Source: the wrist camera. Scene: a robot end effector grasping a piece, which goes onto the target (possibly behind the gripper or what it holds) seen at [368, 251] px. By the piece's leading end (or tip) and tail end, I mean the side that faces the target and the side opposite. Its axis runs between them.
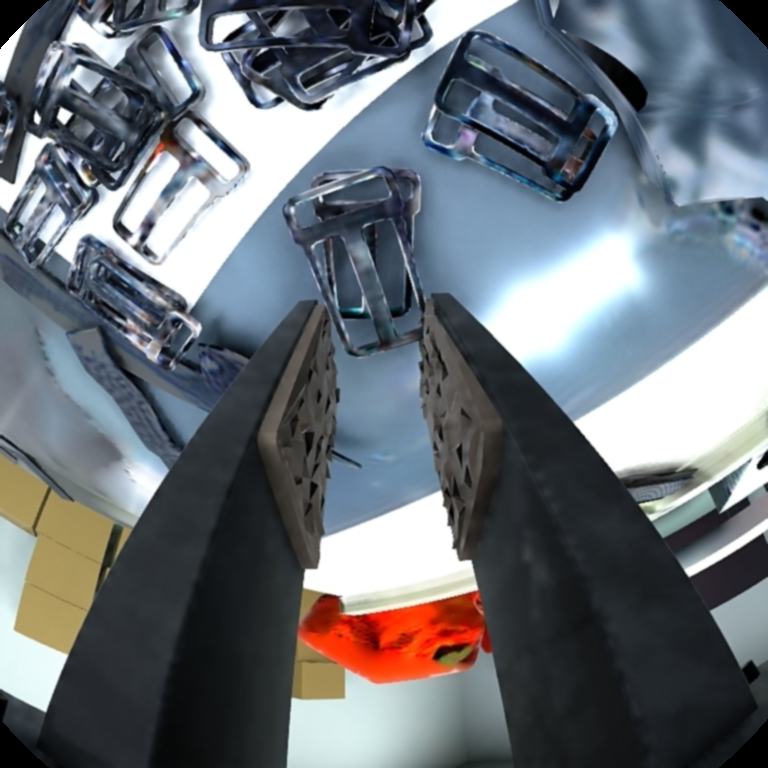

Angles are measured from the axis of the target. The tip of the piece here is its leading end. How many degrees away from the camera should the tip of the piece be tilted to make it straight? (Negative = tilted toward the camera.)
-15°
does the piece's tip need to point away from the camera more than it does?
no
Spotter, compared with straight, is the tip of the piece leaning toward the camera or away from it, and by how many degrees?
Away from the camera, 15°
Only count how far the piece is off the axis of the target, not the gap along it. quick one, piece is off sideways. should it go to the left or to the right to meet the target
to the right
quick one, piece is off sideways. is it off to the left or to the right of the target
to the left
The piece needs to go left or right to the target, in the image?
Right
